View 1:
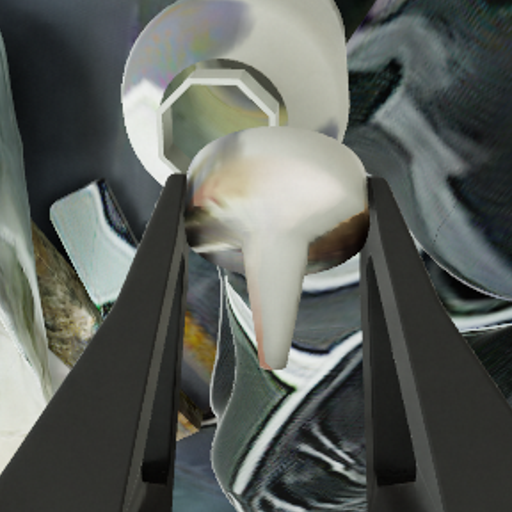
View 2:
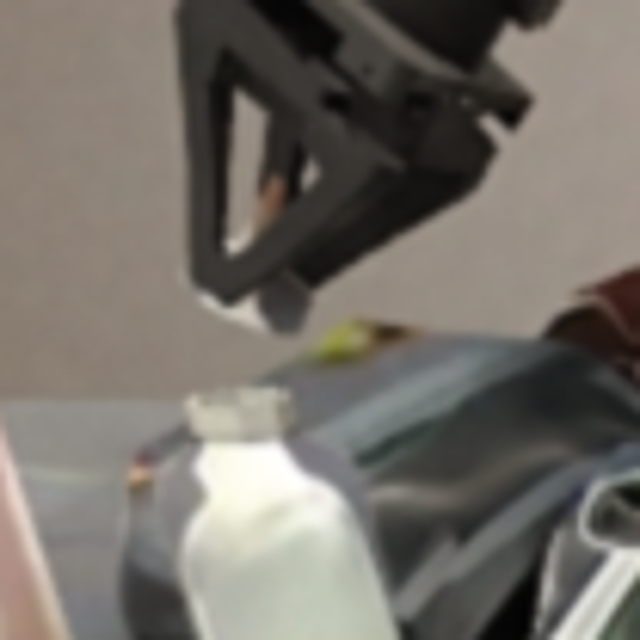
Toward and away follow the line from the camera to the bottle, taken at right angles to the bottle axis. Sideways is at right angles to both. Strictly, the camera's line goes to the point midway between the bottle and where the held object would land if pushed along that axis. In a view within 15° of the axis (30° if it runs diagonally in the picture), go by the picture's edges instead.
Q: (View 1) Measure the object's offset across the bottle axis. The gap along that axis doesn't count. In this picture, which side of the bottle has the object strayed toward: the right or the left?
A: It has strayed toward the right.
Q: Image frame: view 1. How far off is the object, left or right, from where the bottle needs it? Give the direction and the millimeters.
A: 16.3 mm right
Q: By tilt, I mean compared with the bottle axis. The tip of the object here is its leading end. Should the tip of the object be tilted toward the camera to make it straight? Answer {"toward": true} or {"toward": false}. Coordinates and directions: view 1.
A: {"toward": false}
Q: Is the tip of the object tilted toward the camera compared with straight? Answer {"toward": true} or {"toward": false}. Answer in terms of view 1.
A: {"toward": true}
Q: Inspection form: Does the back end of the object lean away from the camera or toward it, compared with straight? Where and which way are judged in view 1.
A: The back end leans 28.5° away from the camera.
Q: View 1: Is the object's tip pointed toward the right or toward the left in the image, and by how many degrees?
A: Toward the left, 12.3°
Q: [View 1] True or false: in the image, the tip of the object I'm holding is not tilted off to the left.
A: False
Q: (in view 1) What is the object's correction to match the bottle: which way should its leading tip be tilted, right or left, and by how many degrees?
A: Right, 12.3 degrees
